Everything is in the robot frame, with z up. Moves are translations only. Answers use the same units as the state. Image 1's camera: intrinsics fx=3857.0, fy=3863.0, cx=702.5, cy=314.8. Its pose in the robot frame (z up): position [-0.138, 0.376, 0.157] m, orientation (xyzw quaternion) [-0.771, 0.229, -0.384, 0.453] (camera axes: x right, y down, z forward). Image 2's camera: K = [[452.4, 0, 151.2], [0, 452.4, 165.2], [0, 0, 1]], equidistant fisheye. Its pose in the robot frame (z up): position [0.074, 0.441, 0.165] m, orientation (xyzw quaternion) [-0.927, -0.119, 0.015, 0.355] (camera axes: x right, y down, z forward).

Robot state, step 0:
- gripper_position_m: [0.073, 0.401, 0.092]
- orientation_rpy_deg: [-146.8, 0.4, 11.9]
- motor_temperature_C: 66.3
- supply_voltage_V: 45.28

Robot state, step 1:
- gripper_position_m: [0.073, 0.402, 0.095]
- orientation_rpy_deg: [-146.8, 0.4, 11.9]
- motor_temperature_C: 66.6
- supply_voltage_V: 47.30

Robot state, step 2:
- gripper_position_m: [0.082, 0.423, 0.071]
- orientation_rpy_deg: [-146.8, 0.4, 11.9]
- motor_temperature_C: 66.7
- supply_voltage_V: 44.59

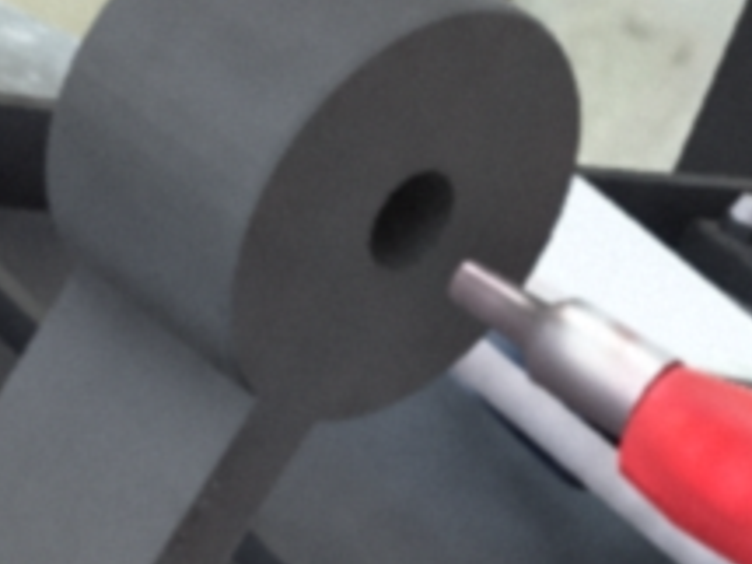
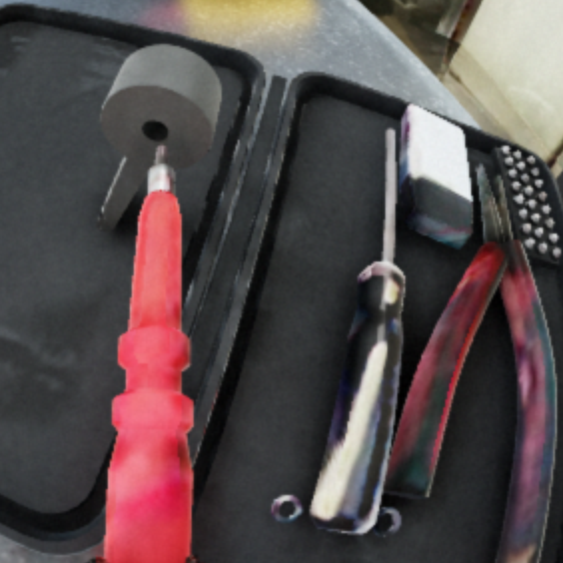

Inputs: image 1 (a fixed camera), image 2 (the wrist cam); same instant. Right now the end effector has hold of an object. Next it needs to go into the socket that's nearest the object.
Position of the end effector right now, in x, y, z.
[0.082, 0.423, 0.071]

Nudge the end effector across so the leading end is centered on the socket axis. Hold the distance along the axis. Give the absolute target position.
[0.079, 0.423, 0.074]
